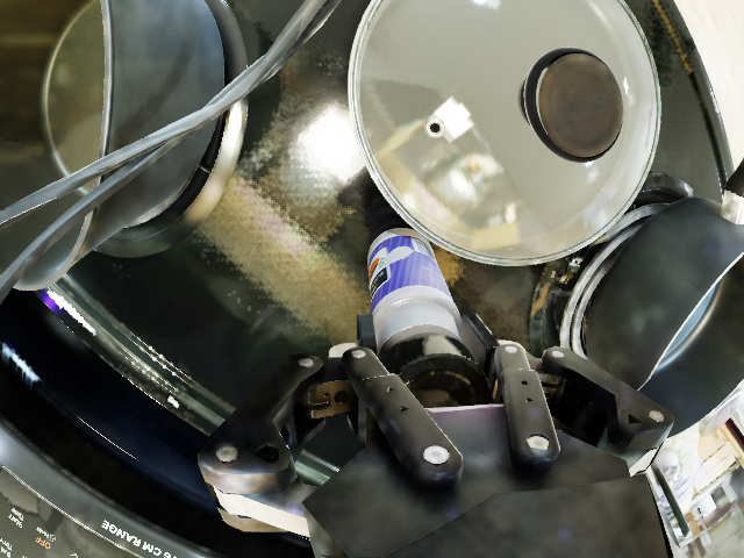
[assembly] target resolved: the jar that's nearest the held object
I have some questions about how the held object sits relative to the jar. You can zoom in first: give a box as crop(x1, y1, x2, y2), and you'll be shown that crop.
crop(360, 280, 520, 440)
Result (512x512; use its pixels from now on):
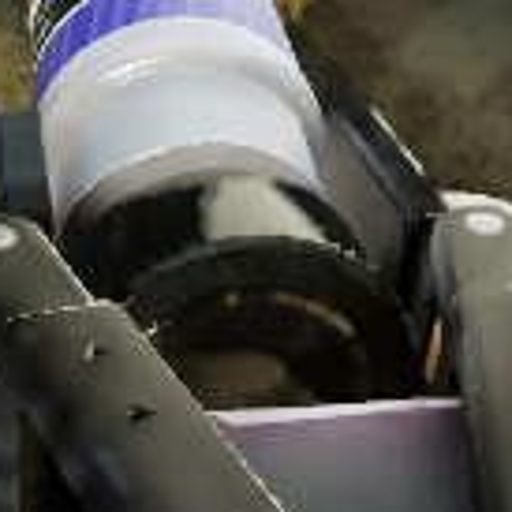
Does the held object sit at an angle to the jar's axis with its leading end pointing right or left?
left
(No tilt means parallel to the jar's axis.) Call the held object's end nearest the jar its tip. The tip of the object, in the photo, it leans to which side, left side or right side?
left
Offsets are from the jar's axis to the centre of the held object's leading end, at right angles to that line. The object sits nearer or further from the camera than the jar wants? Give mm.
Further, 4.6 mm.
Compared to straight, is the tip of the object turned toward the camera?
No
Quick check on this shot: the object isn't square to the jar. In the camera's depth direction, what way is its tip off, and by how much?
Away from the camera, 15°
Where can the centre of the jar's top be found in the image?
(196, 256)
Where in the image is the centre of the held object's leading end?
(211, 319)
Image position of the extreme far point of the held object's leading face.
(237, 446)
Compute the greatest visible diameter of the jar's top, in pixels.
280 px
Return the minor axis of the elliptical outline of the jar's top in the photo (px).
205 px
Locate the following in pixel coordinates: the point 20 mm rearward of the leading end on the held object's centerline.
(241, 403)
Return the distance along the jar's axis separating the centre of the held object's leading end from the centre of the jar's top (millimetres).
7.9 mm
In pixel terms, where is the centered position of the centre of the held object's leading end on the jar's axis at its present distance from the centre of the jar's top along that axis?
(203, 296)
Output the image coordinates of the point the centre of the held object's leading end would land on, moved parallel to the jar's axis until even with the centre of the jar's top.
(203, 279)
